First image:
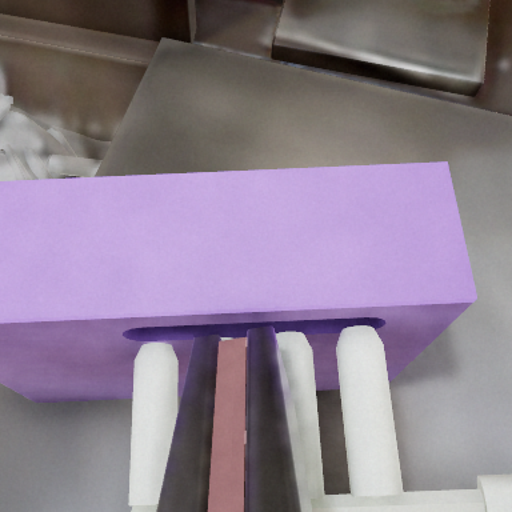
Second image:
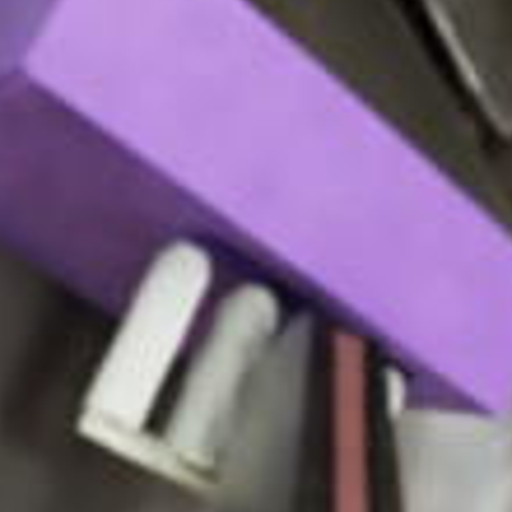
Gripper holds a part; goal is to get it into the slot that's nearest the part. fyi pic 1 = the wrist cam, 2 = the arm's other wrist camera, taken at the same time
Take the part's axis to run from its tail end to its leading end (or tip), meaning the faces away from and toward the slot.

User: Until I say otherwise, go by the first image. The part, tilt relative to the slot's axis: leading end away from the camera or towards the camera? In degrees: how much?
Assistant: 0°

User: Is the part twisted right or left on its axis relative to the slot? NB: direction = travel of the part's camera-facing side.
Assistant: Left

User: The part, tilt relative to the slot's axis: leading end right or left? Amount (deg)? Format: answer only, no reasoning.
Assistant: 1° right

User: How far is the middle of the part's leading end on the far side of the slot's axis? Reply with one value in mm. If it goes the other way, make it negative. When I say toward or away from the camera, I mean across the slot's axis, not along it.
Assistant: 3.7
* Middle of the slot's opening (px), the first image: (254, 329)
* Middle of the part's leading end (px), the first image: (254, 338)
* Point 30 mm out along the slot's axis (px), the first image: (264, 508)
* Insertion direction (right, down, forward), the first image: [-0.04, -0.89, 0.45]
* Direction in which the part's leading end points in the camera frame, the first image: [-0.03, -0.89, 0.45]
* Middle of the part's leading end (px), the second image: (291, 314)
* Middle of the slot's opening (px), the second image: (306, 310)
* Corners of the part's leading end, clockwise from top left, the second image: (160, 243), (178, 236), (413, 381), (388, 382)
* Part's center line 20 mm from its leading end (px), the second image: (239, 428)
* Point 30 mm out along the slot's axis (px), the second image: (230, 487)
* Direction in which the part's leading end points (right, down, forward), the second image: [0.38, -0.89, 0.26]
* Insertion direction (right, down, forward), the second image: [0.38, -0.89, 0.25]
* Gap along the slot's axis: 0.7 mm
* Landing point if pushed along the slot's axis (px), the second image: (292, 310)
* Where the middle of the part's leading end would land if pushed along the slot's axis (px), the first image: (254, 334)

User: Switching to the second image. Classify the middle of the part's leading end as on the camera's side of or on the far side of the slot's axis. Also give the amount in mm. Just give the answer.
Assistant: 3.1 mm to the far side

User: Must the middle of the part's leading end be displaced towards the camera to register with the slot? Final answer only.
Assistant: Yes
